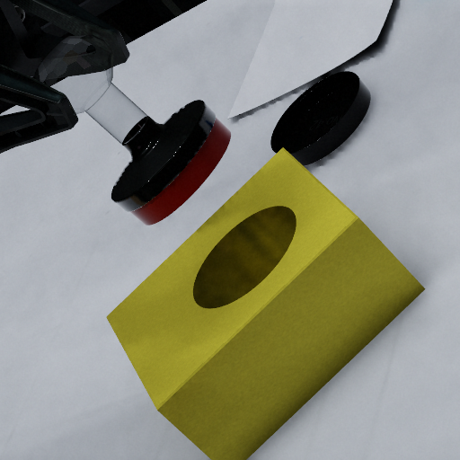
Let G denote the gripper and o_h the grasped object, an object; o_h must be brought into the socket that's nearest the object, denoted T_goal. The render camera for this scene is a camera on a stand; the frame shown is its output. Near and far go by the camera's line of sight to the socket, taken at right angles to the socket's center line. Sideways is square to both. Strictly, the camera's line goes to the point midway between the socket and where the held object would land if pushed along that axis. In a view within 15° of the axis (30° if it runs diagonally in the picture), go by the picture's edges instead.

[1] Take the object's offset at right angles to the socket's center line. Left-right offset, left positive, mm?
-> -5.9 mm
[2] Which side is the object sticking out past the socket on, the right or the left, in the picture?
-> right
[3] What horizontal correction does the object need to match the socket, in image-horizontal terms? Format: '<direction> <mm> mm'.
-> left 5.9 mm
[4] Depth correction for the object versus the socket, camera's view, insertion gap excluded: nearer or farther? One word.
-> nearer
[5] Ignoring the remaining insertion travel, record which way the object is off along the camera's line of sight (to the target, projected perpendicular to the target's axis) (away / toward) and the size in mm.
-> Away, 4.5 mm
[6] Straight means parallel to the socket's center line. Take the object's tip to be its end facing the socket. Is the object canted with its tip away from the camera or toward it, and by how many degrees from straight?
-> Tip toward the camera, 8°
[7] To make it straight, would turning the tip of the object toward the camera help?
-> No
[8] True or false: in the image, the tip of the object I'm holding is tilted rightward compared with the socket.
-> True
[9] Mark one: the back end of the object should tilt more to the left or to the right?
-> right
